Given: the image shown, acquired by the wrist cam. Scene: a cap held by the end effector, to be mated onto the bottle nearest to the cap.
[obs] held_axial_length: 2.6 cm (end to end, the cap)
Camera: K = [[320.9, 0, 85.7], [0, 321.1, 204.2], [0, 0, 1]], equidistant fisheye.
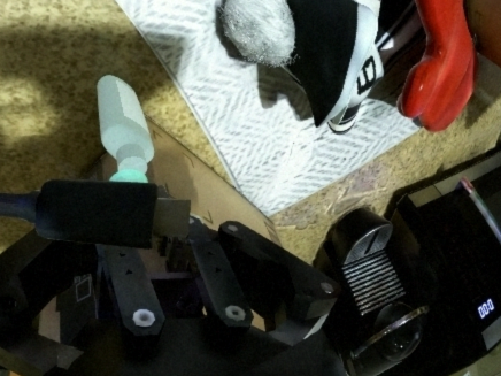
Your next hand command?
Move the cap 4.3 mm right. Then push it straight on.

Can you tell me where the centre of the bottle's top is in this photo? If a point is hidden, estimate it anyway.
(132, 168)

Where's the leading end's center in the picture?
(128, 184)

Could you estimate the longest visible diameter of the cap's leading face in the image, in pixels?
40 px

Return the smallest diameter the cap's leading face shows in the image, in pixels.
29 px

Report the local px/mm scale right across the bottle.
1.7

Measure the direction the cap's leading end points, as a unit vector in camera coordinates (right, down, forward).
[-0.02, -0.73, 0.68]

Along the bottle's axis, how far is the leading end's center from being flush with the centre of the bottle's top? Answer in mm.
12.7 mm

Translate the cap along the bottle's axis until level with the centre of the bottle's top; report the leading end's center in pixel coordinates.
(125, 169)

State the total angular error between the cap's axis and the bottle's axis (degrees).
1°
